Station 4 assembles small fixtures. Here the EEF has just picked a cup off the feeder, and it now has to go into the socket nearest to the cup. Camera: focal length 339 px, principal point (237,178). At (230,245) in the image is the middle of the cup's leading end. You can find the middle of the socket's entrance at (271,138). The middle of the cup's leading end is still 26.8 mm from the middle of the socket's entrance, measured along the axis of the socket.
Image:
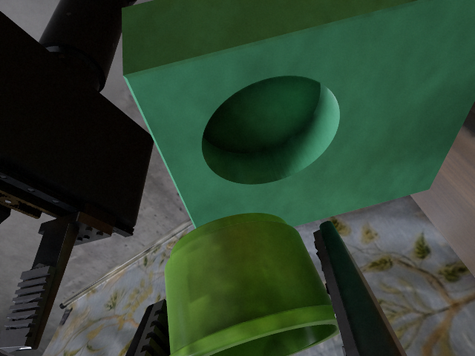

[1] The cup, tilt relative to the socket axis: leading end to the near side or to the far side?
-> Near side
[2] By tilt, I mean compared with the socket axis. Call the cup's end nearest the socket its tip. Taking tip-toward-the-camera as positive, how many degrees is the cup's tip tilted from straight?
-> 4 degrees
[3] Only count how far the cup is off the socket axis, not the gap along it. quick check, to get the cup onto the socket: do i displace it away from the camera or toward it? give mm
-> toward the camera, 11.7 mm
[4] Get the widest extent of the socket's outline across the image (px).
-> 145
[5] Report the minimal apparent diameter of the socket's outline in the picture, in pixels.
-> 99
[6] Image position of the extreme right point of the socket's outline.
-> (339,115)
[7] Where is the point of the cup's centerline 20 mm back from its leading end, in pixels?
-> (248,309)
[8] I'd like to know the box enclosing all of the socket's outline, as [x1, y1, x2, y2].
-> [201, 75, 339, 184]
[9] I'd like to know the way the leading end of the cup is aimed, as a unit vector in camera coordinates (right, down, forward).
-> [-0.25, -0.78, 0.57]
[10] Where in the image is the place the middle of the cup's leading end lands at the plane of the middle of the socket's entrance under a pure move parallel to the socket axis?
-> (215,180)
